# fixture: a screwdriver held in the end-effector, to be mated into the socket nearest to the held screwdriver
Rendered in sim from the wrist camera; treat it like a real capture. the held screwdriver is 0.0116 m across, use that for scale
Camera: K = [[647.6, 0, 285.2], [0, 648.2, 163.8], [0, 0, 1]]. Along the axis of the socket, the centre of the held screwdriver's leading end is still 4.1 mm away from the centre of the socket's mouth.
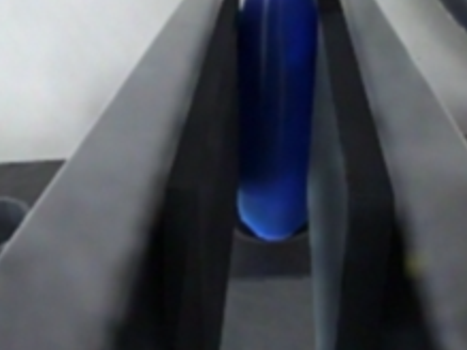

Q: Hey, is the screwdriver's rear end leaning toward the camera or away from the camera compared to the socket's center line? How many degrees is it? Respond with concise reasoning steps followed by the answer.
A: If it were straight, the screwdriver would be seen about 53° from end-on
It's seen about 44° from end-on
Its rear end leans 53 - 44 = 9° toward the camera, so its leading end points away from the camera
Answer: toward, 9°

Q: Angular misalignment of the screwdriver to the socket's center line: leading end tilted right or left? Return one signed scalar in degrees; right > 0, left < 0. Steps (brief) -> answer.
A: Leading end at [274, 221]
30 mm back along its center line: [279, 63]
If it were straight, that would be at [258, 48]
The difference has a component of 18.9 px right
At about 7.4 px/mm, that's 18.9 / 7.4 = 2.6 mm
Its rear end leans asin(2.6 / 30) = 5° that way, so its leading end points left
Answer: -5

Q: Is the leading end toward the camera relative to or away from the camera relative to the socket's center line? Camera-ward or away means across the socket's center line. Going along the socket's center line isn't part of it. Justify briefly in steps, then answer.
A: Leading end at [274, 221], socket at [275, 210]
Gap along the axis ≈ 4.1 mm
Pushed straight in, it lands at [275, 241]
Its miss has a component of 31.2 px toward the camera
Scale that way ≈ 3.56 px/mm
Offset = 31.2 / 3.56 = 8.8 mm
Answer: toward

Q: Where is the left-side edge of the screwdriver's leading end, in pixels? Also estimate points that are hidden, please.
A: [244, 222]

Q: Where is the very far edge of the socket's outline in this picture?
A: [273, 183]

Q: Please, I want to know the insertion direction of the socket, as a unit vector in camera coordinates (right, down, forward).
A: [0.06, 0.84, 0.53]

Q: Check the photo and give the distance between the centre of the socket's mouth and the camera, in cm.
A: 11.5 cm

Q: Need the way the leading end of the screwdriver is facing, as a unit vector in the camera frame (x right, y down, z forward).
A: [-0.03, 0.76, 0.65]
